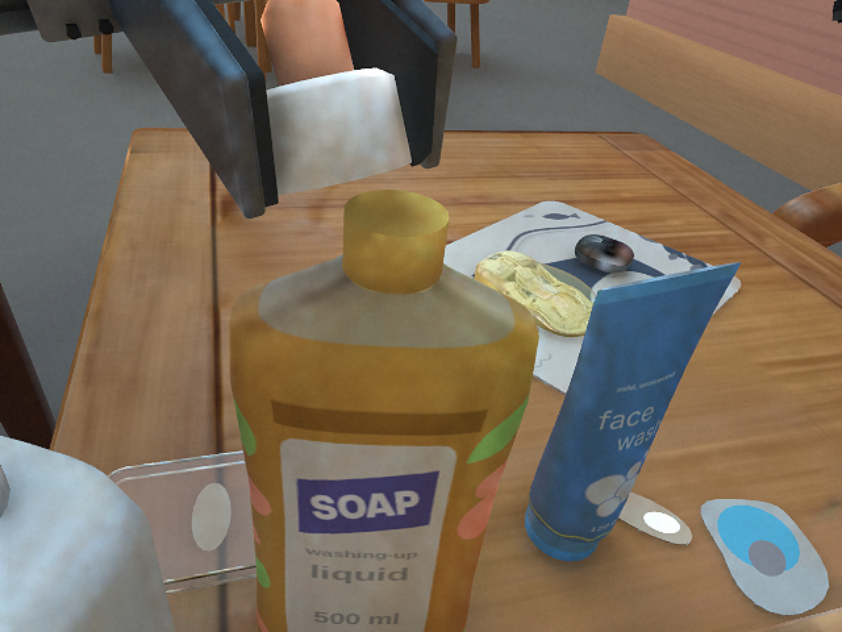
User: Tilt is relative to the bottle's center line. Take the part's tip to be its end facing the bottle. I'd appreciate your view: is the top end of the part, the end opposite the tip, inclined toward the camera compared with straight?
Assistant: No
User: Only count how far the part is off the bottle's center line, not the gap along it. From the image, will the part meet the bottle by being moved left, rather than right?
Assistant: No
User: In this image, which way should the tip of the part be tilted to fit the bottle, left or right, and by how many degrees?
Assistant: Left, 17 degrees
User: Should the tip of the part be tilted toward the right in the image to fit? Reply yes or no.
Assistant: no
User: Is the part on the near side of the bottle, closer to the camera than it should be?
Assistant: Yes
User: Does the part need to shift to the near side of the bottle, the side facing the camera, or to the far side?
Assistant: far
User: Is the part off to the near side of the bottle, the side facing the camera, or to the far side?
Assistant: near
